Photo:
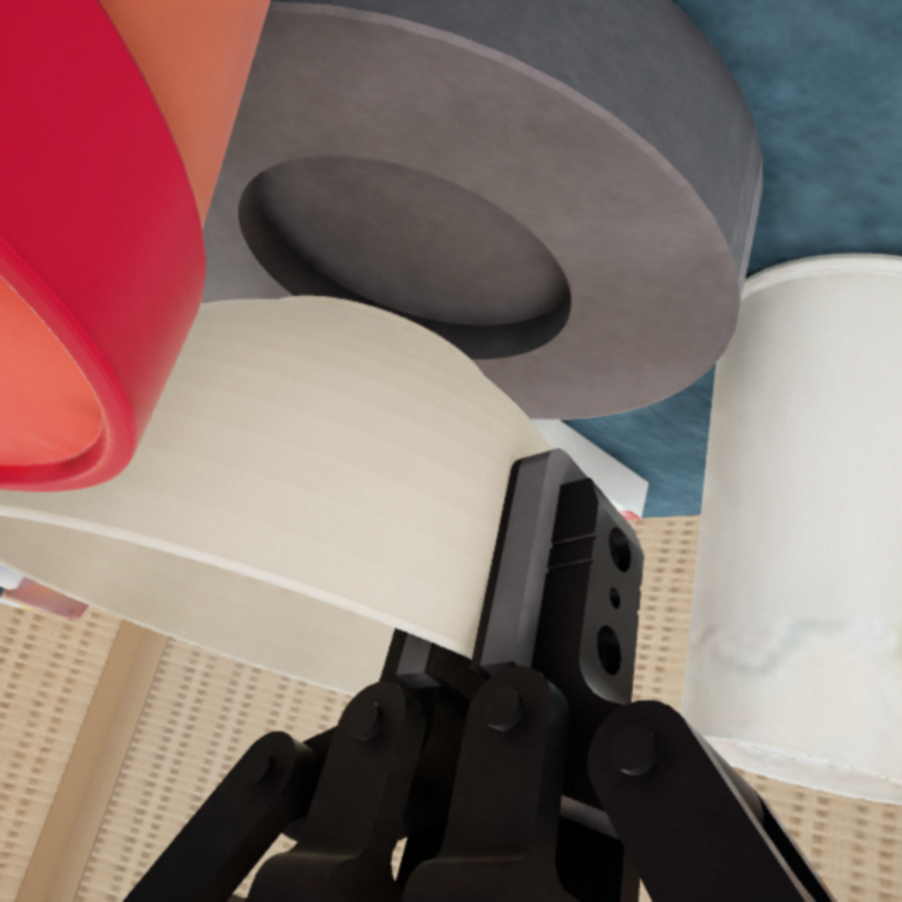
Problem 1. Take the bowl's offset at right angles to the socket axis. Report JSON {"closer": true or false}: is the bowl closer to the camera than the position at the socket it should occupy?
{"closer": true}
